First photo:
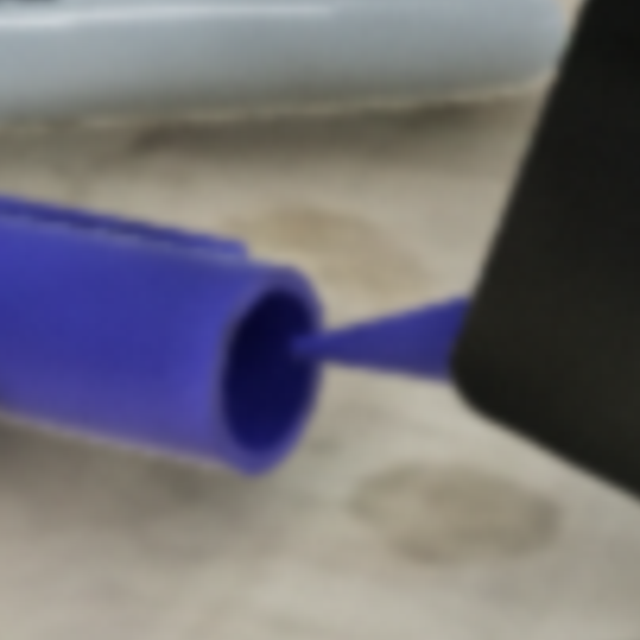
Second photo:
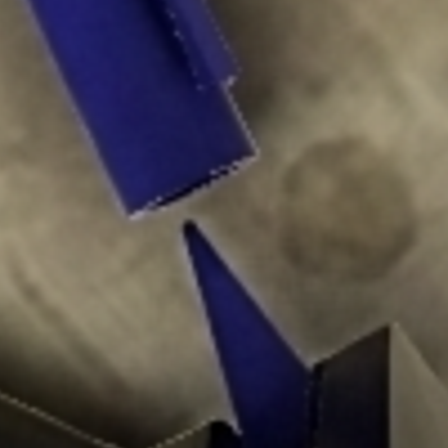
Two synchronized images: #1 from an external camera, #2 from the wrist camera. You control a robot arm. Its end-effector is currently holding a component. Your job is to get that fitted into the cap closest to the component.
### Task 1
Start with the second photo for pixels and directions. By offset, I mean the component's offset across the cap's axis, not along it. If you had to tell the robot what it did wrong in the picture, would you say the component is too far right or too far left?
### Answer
I'd say it's too far left.
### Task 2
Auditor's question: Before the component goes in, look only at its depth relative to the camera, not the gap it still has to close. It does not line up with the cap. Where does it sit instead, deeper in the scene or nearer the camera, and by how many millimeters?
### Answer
Nearer the camera, 1.6 mm
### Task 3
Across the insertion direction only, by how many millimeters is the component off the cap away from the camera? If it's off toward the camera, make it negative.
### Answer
-1.6 mm
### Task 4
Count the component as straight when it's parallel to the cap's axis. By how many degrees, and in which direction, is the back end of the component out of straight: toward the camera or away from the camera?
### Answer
11.8°, toward the camera
